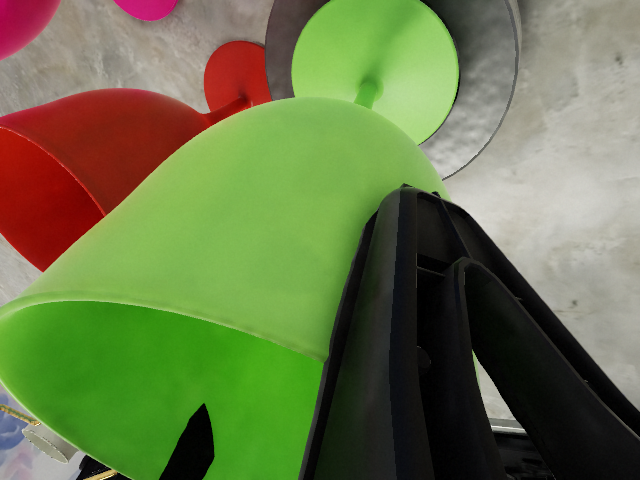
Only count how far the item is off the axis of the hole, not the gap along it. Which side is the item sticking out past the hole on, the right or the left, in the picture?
right
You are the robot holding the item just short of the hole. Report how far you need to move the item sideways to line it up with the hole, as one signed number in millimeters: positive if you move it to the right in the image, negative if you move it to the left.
-3.8 mm
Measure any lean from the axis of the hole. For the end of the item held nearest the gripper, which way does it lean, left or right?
right
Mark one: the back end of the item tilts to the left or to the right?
right
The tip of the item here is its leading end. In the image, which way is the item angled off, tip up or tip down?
Tip up
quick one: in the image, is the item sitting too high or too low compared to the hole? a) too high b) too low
a
